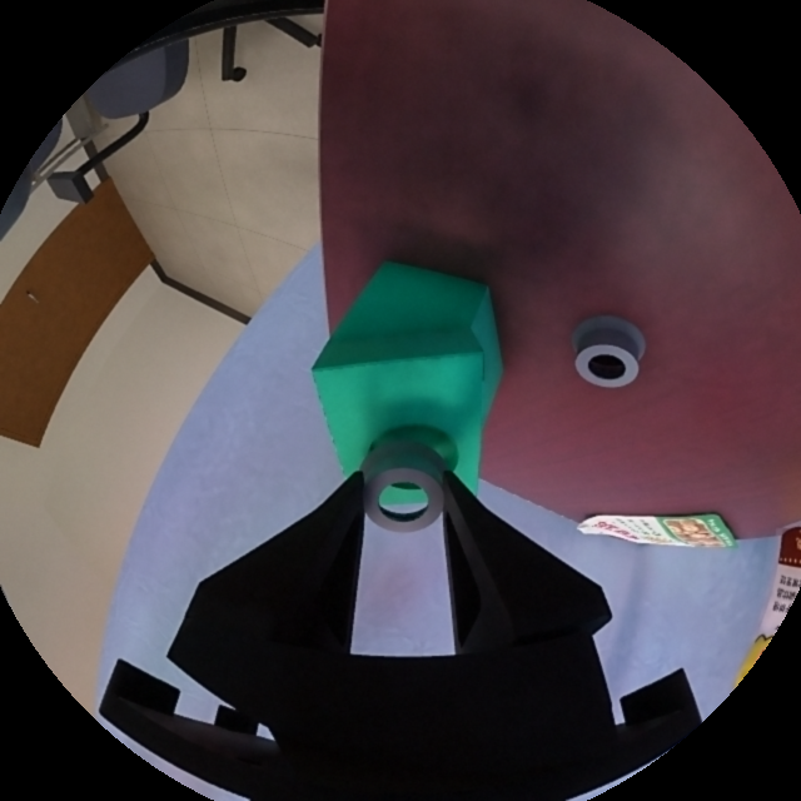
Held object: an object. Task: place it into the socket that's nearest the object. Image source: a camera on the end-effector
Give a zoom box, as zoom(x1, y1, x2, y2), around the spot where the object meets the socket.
zoom(330, 400, 500, 570)
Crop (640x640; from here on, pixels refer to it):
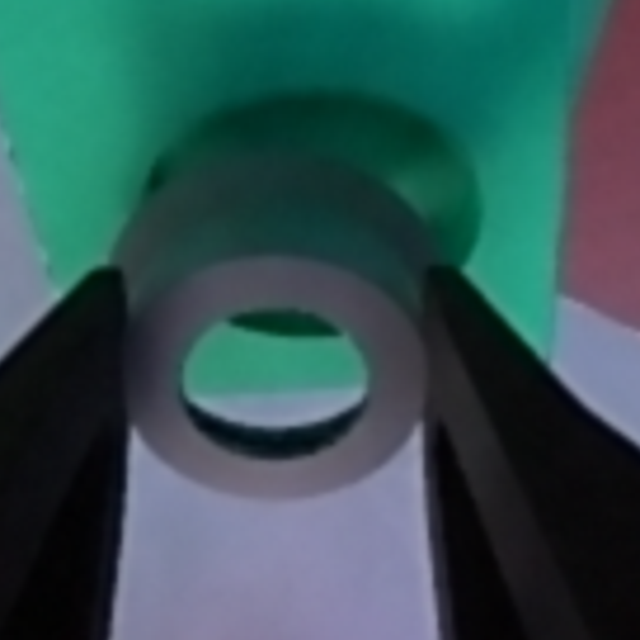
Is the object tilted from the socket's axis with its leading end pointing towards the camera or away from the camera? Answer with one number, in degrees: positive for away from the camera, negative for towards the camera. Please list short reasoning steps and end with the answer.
Leading end at [275, 305]
10 mm back along its center line: [274, 358]
If it were straight, that would be at [274, 376]
The difference has a component of 15.6 px towards the camera
At about 6.02 px/mm, that's 15.6 / 6.02 = 2.6 mm
Its rear end leans asin(2.6 / 10) = 15° that way, so its leading end points away from the camera
So: 15
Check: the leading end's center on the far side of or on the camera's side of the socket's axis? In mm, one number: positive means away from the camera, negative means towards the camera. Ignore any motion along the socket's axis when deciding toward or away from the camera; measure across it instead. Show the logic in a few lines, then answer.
Leading end at [275, 305], socket at [311, 225]
Gap along the axis ≈ 7.8 mm
Pushed straight in, it lands at [275, 254]
Its miss has a component of 28.8 px away from the camera
Scale that way ≈ 6.23 px/mm
Offset = 28.8 / 6.23 = 4.6 mm
So: 4.6
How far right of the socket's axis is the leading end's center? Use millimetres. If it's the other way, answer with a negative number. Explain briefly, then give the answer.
Leading end at [275, 305], socket at [311, 225]
Gap along the axis ≈ 7.8 mm
Pushed straight in, it lands at [275, 254]
Its miss has a component of 35.4 px left
Scale that way ≈ 8.78 px/mm
Offset = 35.4 / 8.78 = 4.0 mm
So: -4.0
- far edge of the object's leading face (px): [277, 438]
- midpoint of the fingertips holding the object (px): [275, 313]
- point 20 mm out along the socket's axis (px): [314, 364]
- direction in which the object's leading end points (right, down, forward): [0.02, -0.31, 0.95]
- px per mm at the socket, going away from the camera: 6.4
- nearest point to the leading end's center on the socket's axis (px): [312, 276]
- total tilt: 15 degrees
